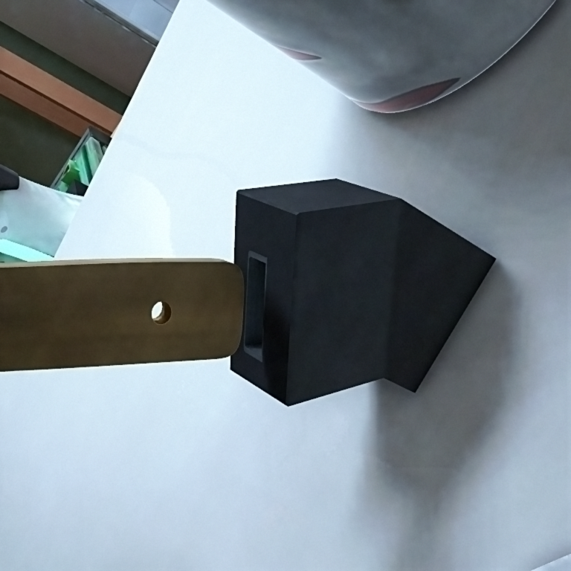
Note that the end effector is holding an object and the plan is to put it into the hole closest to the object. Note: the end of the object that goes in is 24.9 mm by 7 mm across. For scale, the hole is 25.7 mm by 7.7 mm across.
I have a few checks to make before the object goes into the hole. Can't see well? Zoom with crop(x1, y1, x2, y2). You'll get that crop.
crop(0, 110, 310, 420)
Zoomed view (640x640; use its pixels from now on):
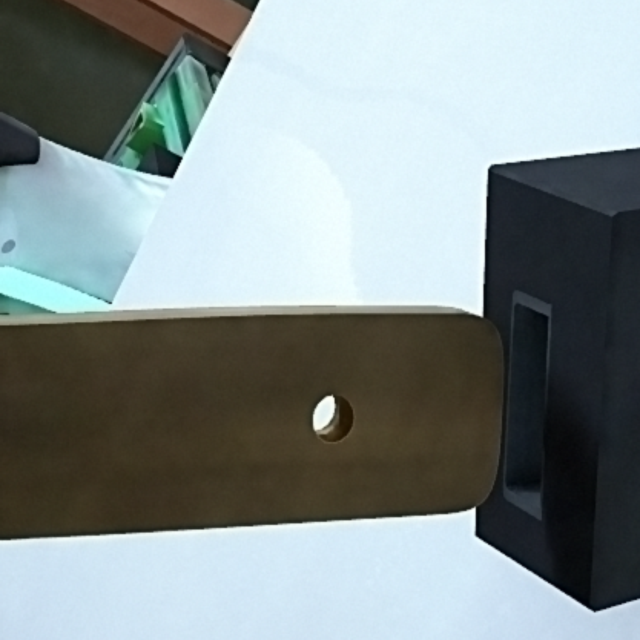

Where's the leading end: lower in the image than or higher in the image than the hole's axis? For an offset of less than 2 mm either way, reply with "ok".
ok

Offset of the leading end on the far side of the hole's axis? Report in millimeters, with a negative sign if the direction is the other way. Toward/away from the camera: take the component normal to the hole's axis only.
-1.0

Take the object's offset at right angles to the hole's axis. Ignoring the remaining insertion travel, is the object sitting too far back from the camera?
No.

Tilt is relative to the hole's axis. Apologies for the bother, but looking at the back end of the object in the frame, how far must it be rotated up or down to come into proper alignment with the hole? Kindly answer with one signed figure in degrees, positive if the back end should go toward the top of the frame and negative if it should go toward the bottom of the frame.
-9°

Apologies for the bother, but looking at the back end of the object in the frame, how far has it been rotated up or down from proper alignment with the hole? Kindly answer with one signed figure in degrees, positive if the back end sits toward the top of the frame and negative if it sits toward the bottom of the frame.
+9°

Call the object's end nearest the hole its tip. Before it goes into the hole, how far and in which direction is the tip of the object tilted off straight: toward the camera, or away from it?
7° toward the camera

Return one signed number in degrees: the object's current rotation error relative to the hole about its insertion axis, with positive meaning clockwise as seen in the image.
-7

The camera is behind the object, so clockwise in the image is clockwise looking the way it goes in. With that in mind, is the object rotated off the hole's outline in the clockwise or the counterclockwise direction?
It's rotated off in the counterclockwise direction.
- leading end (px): (490, 407)
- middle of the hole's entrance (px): (526, 404)
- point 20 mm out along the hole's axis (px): (391, 433)
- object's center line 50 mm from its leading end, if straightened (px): (110, 487)
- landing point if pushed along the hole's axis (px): (529, 399)
